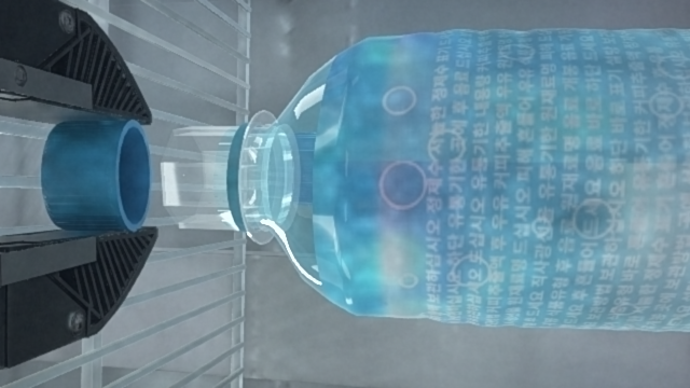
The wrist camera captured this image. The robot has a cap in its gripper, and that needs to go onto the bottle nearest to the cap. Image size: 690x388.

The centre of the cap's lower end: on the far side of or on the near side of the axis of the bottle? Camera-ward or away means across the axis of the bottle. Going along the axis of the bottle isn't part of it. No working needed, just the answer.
far side
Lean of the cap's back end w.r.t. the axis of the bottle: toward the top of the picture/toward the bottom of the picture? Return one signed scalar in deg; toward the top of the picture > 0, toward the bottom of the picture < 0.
-1.4
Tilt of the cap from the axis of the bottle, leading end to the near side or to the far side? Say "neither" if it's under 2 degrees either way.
far side
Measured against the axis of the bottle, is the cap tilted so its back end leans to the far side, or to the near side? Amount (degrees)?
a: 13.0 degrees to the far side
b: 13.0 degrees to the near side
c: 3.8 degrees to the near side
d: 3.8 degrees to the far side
b
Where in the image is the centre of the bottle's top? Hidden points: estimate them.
(185, 176)
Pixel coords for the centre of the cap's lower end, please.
(135, 175)
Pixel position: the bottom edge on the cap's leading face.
(136, 231)
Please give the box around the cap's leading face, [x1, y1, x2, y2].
[116, 119, 151, 231]
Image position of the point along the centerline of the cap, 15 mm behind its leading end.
(82, 176)
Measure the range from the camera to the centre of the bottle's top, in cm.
16.0 cm
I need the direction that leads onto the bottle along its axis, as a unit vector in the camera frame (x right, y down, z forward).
[0.98, 0.02, -0.20]
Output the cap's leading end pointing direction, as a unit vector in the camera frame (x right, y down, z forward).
[1.00, -0.01, 0.03]
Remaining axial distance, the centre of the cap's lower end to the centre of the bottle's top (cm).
2.27 cm
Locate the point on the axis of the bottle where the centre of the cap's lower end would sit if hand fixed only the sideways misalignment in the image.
(102, 175)
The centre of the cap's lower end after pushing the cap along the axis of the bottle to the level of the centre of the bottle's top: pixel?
(211, 176)
